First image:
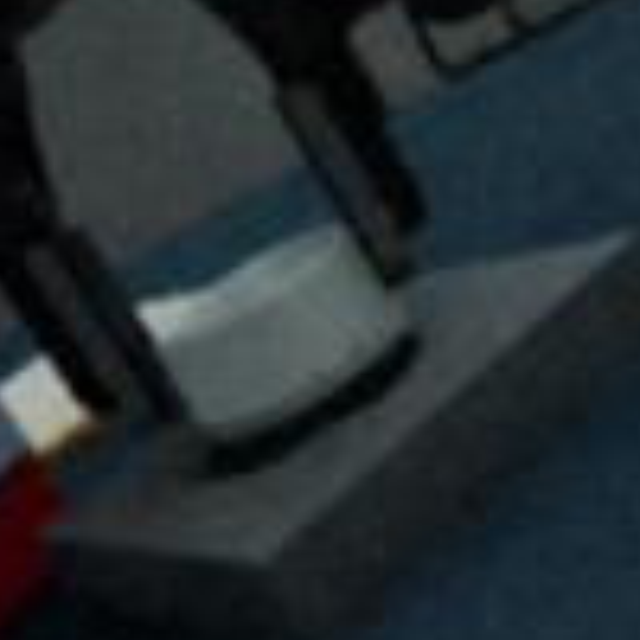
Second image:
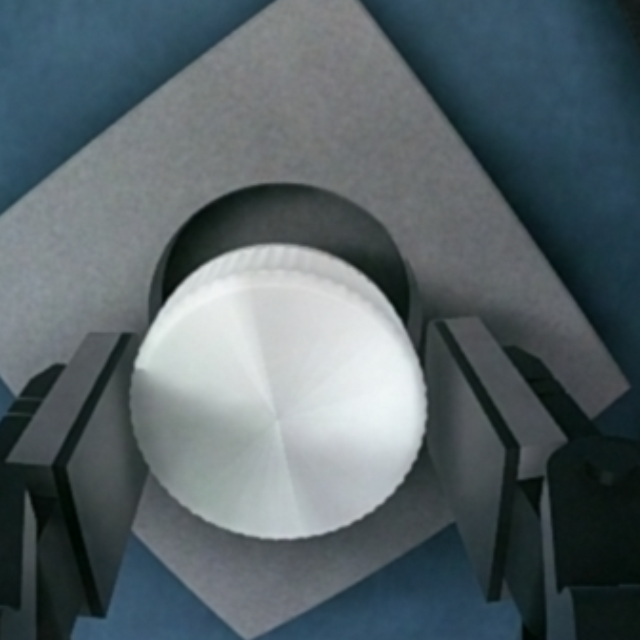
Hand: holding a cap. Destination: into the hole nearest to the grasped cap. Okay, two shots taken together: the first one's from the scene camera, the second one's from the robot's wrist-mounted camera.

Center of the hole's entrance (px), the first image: (311, 402)
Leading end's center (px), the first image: (307, 374)
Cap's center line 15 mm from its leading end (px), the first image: (262, 303)
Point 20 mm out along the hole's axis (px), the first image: (250, 305)
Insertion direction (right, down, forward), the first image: [0.50, 0.83, 0.24]
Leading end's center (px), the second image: (280, 370)
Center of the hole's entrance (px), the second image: (284, 321)
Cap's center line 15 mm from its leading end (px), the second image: (279, 408)
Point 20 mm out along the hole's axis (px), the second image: (282, 363)
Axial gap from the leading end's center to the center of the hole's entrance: 2.9 mm
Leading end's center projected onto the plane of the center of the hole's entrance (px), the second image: (280, 364)
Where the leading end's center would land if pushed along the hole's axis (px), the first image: (316, 387)
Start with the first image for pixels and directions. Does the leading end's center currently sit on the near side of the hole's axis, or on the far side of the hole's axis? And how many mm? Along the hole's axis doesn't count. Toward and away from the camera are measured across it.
Far side, 7.0 mm
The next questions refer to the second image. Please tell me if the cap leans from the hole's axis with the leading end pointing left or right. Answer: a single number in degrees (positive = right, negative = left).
-1
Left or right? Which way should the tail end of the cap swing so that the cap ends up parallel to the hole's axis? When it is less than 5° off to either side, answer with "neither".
neither
